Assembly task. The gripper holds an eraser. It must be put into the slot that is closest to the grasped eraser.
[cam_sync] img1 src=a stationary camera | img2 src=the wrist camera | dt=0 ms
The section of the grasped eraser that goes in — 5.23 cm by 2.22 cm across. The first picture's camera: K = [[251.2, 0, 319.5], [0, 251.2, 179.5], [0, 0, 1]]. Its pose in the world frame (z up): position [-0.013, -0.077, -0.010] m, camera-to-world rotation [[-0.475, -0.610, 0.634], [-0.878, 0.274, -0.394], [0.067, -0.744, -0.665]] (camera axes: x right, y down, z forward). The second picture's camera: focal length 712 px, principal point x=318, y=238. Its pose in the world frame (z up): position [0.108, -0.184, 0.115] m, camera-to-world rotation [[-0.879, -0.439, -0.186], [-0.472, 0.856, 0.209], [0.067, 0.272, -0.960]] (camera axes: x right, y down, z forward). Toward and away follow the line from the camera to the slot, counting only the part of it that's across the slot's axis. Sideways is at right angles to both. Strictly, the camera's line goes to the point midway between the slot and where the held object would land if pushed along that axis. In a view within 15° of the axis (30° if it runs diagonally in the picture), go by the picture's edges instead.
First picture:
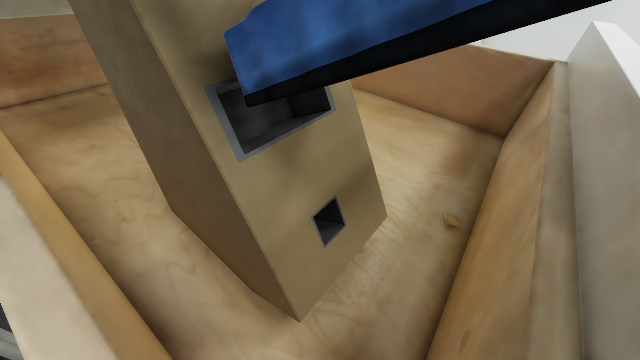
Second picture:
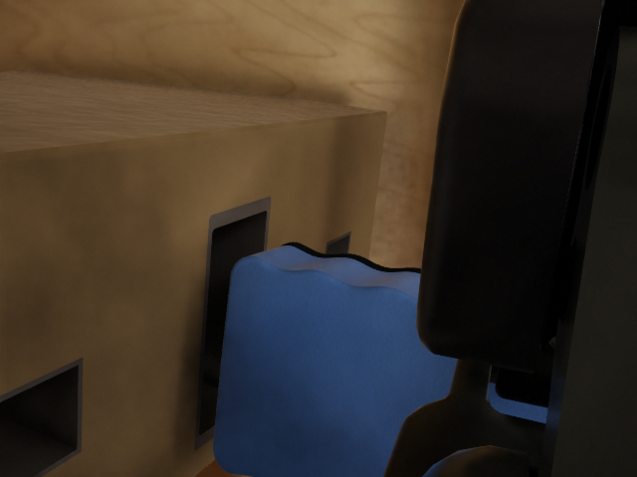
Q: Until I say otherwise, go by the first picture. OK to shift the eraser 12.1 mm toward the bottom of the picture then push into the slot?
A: No. Turn the eraser 5° counterclockwise, as seen from its back end. Then make that move, and guide it straight in.
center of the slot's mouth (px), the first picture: x=283, y=101
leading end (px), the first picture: x=287, y=65
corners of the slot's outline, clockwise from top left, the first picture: x=213, y=88, x=315, y=58, x=331, y=109, x=244, y=154
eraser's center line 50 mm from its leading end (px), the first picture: x=413, y=9
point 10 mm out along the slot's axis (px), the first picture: x=298, y=96
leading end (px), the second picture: x=242, y=349
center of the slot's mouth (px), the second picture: x=233, y=321
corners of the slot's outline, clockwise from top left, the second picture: x=212, y=227, x=267, y=210, x=250, y=398, x=198, y=438
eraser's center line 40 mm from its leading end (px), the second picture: x=402, y=395
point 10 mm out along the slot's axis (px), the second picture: x=267, y=331
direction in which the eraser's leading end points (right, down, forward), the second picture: [-0.90, -0.19, 0.39]
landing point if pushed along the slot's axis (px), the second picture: x=206, y=338
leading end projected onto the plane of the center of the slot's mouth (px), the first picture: x=272, y=72

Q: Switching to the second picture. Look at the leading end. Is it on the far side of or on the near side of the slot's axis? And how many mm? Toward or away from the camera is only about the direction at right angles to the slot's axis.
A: near side, 10.6 mm

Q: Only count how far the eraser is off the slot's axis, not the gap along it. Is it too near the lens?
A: Yes
